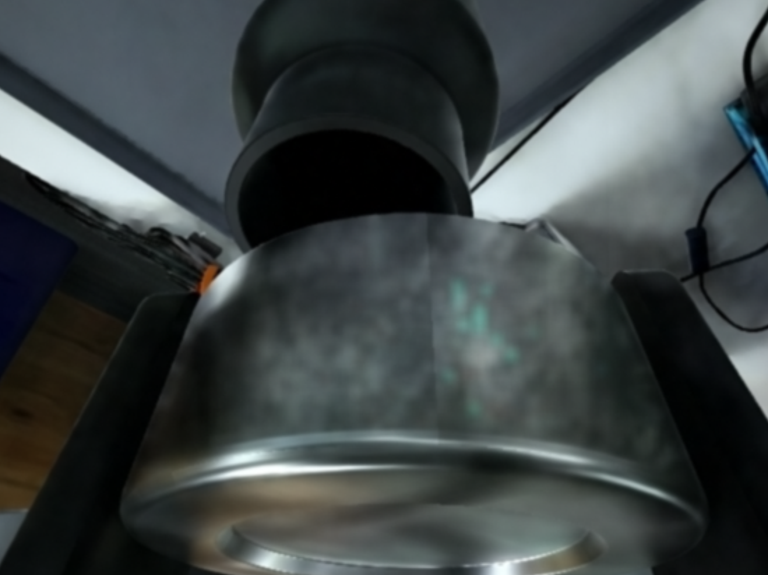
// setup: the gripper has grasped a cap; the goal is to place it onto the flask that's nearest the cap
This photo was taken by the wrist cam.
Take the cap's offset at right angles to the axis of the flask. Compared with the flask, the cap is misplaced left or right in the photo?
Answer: Right

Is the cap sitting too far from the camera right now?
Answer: No

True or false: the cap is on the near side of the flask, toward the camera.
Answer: True

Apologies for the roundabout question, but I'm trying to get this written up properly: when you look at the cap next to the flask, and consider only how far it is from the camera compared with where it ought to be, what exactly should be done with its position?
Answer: Move it farther from the camera
